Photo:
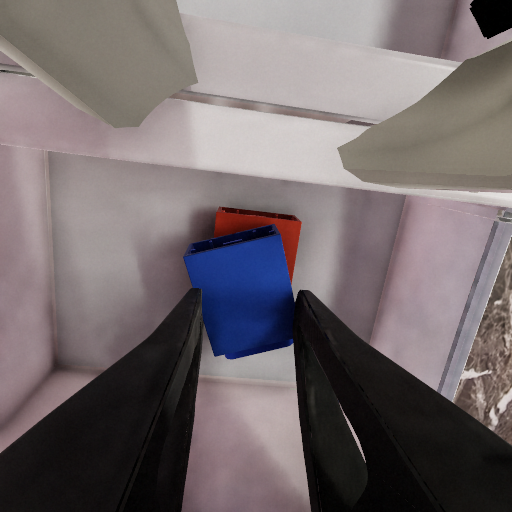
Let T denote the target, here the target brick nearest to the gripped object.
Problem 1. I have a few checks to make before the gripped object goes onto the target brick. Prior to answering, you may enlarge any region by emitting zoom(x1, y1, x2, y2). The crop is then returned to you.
zoom(150, 190, 350, 390)
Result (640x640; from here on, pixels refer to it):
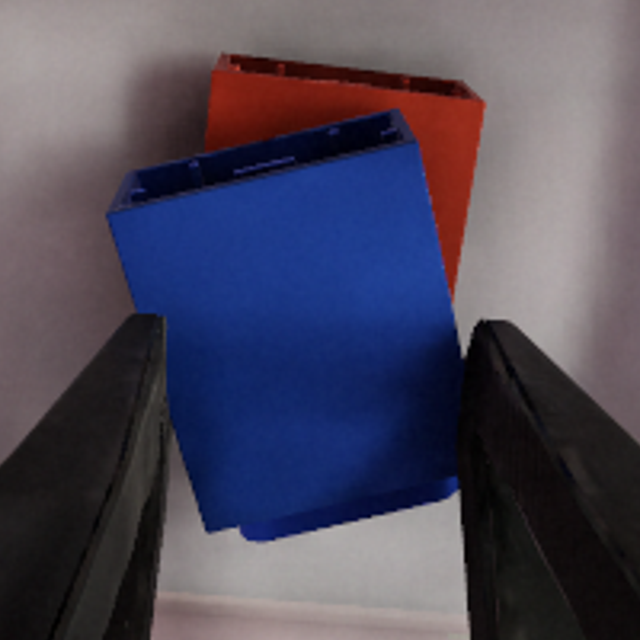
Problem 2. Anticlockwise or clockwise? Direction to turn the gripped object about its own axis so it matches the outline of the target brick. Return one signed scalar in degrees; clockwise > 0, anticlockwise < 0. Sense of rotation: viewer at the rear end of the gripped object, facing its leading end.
20
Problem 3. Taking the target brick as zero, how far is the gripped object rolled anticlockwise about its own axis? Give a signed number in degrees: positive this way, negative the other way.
20
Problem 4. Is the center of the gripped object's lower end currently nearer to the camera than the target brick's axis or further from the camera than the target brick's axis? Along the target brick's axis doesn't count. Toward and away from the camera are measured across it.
further
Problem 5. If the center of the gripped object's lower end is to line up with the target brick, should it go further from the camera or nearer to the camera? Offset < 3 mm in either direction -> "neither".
nearer
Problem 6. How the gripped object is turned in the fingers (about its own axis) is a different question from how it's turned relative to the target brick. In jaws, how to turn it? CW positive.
+15°
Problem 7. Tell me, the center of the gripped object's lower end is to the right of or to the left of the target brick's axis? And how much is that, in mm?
left, 4 mm
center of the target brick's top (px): [330, 244]
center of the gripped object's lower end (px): [301, 291]
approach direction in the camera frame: [-0.05, -0.28, 0.96]
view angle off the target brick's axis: 18°
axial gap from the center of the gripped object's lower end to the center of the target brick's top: 2 mm
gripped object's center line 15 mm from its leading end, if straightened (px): [303, 341]
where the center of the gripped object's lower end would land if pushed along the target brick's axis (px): [301, 286]
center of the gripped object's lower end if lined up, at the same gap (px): [331, 249]
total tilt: 2°
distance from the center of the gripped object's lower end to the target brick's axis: 6 mm
